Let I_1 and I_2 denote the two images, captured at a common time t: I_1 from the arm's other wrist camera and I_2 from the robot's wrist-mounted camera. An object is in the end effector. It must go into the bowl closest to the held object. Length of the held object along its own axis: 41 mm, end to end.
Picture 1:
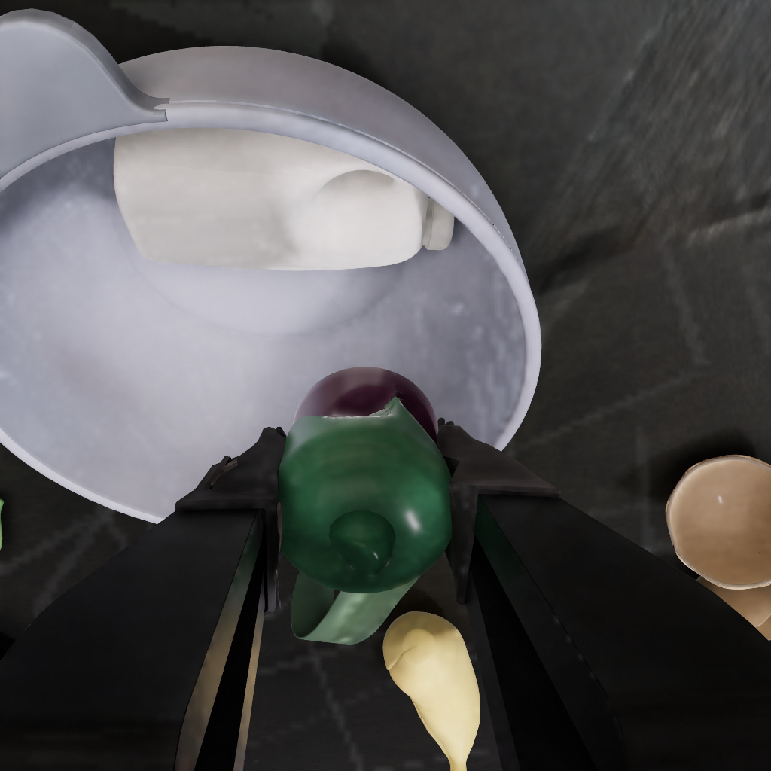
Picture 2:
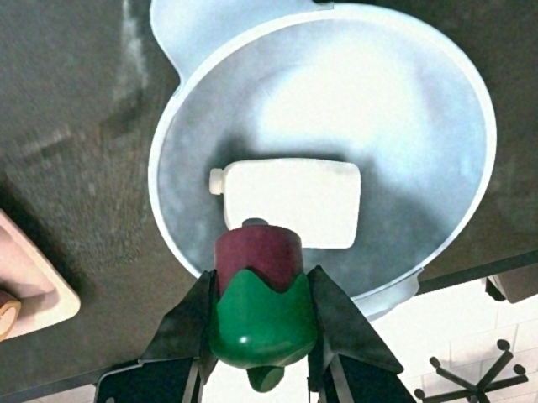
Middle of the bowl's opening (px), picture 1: [245, 380]
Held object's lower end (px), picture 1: [365, 431]
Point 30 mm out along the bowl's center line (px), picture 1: [229, 502]
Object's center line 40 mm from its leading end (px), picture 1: [364, 557]
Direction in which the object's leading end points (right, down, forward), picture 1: [-0.02, -0.41, 0.91]
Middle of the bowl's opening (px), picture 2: [324, 201]
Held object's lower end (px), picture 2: [257, 243]
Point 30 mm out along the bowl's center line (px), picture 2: [347, 261]
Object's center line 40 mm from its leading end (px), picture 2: [265, 389]
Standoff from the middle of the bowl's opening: 17 mm
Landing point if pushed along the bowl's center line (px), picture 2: [255, 211]
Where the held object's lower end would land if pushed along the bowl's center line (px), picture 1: [364, 367]
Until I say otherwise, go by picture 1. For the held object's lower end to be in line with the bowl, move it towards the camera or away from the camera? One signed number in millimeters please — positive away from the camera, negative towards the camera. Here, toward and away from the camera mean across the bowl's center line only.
+6
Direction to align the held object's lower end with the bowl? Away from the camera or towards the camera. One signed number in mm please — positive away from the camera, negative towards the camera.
+6
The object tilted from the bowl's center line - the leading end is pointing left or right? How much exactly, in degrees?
Right, 3°
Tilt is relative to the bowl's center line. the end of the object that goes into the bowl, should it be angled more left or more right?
left
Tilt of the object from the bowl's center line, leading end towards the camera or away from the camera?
Away
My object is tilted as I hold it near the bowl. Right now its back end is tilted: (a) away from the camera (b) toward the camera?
b
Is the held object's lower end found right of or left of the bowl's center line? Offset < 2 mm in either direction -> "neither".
Right
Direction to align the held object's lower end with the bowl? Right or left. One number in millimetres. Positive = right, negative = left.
-24
